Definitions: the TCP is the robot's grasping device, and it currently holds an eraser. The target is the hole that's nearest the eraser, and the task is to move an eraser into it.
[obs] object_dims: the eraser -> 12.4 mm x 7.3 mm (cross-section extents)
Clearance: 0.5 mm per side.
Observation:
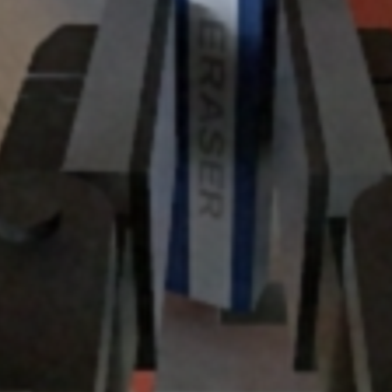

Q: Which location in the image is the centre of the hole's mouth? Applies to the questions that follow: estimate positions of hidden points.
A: (269, 302)
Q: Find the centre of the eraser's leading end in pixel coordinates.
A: (214, 285)
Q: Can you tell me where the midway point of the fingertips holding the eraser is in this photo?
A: (226, 91)
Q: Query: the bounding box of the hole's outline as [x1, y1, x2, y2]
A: [217, 281, 323, 324]
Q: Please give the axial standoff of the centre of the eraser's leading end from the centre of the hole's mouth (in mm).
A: 3
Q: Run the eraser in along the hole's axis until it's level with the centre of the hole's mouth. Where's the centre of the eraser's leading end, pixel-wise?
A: (214, 300)
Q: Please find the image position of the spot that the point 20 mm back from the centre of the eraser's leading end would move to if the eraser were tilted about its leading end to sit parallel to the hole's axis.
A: (215, 157)
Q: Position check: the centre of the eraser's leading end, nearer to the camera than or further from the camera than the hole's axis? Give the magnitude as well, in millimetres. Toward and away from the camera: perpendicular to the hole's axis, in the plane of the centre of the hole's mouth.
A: 0 mm
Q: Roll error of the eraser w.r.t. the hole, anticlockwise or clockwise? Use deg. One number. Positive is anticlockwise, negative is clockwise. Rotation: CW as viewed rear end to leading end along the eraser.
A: -21
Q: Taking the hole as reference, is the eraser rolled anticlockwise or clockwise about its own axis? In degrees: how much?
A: 21° clockwise
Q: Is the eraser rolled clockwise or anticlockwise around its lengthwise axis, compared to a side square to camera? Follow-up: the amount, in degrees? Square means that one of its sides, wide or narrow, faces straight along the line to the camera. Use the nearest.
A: 22° clockwise
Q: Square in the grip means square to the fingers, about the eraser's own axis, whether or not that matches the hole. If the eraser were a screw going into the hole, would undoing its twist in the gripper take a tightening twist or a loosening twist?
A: It would take a loosening twist of 22 degrees.
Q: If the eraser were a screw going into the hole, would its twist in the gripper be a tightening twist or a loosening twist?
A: It would be a tightening twist of 22 degrees.
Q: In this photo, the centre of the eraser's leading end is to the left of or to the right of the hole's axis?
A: left
